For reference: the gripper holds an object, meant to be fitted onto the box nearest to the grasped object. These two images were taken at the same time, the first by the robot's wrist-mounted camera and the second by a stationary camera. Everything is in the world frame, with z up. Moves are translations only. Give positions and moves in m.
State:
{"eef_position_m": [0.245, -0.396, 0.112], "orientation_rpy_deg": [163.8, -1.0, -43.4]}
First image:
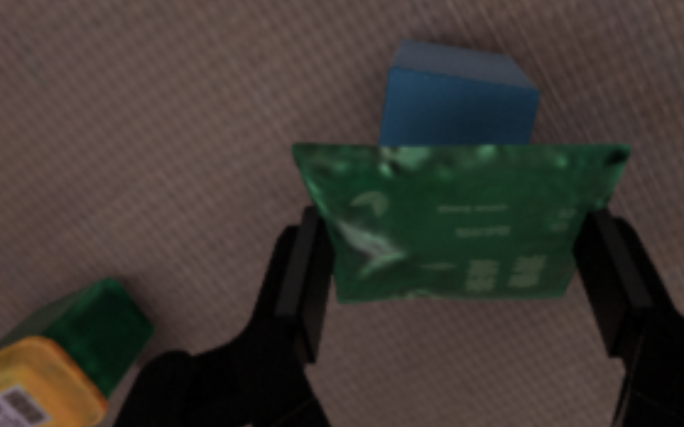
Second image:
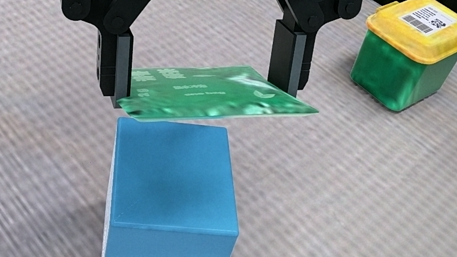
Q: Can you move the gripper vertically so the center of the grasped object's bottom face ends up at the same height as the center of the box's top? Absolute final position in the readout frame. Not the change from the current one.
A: [0.245, -0.396, 0.049]
